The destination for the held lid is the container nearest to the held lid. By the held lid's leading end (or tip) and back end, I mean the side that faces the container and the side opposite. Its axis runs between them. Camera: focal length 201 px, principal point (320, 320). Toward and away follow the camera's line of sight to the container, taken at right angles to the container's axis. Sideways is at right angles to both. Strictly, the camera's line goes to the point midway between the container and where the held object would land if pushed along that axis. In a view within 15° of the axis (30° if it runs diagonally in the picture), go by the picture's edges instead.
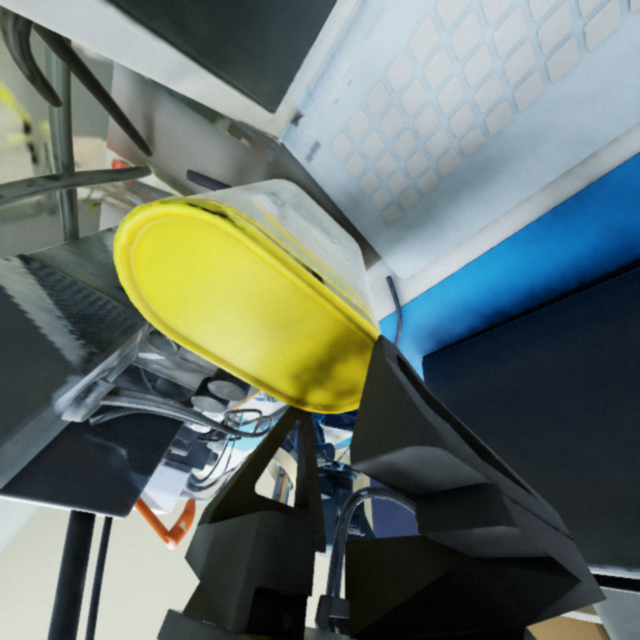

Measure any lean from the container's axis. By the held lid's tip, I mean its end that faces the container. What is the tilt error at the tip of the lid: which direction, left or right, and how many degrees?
Right, 2°

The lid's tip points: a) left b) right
b

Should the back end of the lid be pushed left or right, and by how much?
Right, 2°

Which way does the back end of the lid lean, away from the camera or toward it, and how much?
Toward the camera, 5 degrees.

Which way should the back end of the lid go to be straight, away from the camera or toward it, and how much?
Away from the camera, 5 degrees.
